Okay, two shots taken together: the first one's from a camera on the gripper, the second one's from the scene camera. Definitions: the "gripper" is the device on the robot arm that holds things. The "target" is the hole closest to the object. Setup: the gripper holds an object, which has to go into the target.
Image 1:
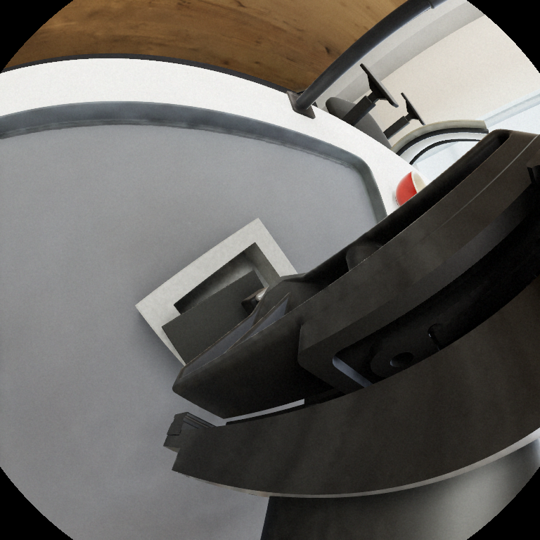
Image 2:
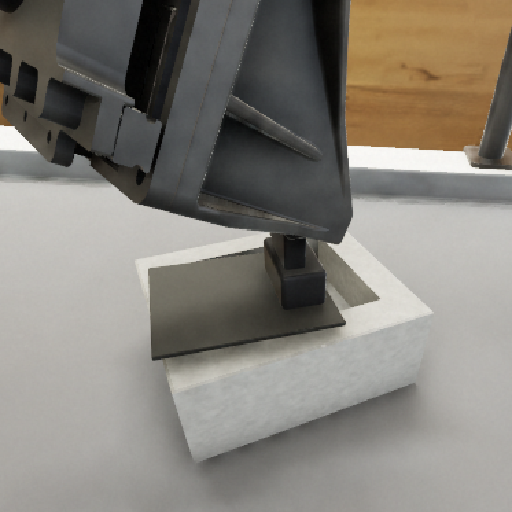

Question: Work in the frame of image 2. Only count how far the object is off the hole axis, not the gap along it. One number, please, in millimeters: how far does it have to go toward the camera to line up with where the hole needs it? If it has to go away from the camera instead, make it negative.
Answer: -14 mm
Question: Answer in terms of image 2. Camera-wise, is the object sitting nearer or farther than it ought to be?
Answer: nearer
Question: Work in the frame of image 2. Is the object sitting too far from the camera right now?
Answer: No
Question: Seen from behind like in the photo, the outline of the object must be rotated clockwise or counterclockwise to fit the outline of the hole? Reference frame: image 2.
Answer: counterclockwise
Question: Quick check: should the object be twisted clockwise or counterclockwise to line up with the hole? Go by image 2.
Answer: counterclockwise
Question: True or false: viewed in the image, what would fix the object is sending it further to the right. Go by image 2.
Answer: True
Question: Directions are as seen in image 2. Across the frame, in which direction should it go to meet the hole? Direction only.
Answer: right
